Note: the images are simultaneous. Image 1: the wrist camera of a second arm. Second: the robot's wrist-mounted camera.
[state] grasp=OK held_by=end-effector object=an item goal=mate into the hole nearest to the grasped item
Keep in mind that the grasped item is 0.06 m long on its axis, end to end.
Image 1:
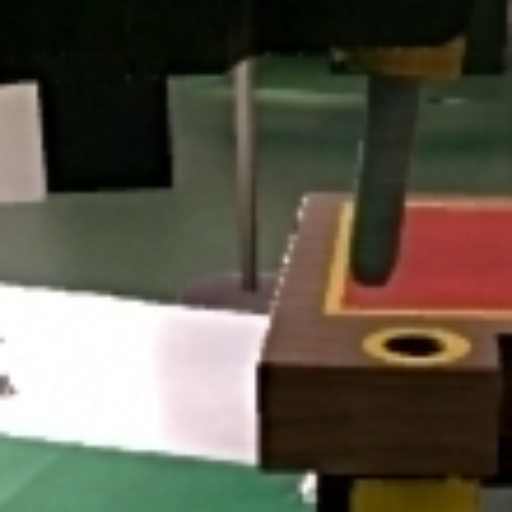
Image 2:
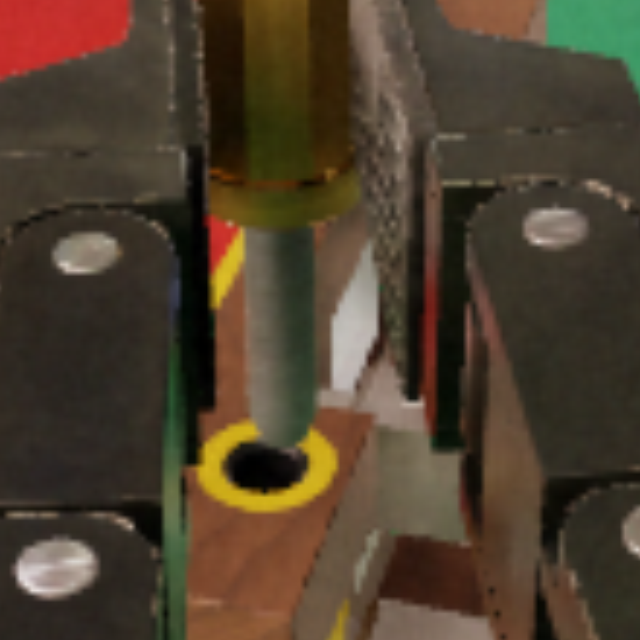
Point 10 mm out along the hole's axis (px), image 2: (261, 379)
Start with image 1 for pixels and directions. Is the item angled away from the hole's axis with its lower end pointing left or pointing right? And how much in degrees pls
Left, 6°
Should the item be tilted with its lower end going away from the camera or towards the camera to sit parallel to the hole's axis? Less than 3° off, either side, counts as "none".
none
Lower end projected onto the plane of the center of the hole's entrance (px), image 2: (286, 510)
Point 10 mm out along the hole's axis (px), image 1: (419, 263)
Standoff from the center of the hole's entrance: 9 mm
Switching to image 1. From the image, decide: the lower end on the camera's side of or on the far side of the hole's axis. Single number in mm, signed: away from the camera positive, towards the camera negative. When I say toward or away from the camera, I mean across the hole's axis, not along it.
-4
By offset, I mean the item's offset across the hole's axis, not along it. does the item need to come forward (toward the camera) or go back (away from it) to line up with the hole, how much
back, 4 mm
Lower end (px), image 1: (369, 283)
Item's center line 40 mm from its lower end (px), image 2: (272, 11)
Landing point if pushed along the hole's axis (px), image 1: (368, 354)
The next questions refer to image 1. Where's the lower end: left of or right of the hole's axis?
Left
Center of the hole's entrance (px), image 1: (416, 345)
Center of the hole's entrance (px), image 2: (265, 464)
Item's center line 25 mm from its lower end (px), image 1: (398, 59)
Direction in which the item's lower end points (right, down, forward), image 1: [-0.12, 0.89, 0.43]
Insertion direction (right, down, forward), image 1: [-0.01, 0.89, 0.45]
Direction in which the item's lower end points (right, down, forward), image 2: [0.03, 0.92, 0.39]
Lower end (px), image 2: (283, 438)
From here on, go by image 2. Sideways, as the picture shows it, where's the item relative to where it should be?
Too far right
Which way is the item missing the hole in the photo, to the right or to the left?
It's missing it to the right.
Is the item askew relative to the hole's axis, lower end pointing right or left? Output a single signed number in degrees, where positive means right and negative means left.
-1
